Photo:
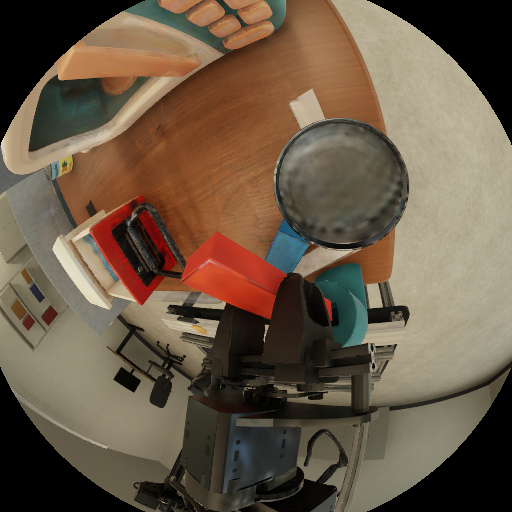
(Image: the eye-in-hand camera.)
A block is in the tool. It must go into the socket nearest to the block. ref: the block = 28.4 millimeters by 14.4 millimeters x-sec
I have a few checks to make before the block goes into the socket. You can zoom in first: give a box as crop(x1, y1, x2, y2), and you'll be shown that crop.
crop(130, 170, 380, 420)
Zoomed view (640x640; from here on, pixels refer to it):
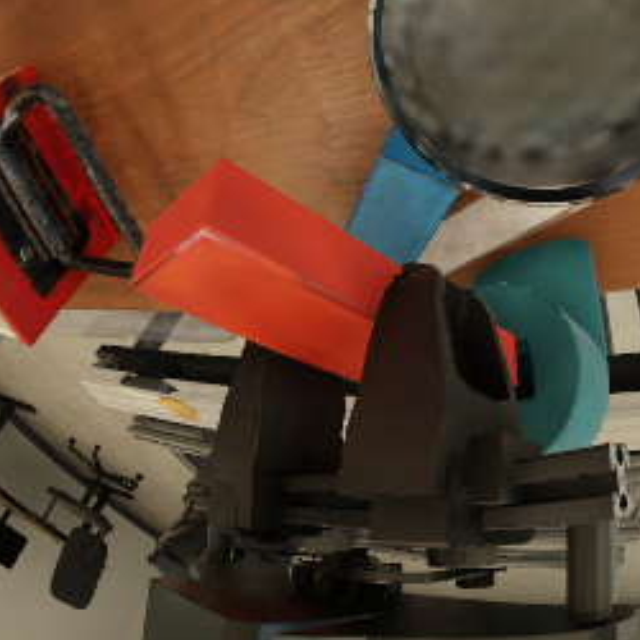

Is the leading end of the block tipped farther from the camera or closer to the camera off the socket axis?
closer

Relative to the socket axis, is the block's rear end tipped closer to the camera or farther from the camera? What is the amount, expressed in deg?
6° farther

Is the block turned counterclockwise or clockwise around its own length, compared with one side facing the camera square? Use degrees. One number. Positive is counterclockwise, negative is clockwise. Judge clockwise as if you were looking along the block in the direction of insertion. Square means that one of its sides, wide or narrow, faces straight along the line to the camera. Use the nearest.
33

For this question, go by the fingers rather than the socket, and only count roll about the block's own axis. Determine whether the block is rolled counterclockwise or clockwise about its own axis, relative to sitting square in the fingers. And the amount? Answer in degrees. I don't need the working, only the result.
0°

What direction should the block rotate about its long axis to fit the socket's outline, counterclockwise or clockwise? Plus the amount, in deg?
1° clockwise

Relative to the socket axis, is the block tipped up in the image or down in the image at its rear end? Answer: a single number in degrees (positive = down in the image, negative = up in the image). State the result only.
-1

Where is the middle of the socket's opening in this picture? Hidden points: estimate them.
[481, 379]

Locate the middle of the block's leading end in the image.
[471, 373]

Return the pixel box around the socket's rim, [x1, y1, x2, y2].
[434, 337, 535, 416]

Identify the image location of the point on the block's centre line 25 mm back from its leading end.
[413, 347]

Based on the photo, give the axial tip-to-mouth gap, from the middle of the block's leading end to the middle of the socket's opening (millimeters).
6.8

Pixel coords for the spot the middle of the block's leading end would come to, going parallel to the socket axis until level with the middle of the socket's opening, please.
[482, 378]
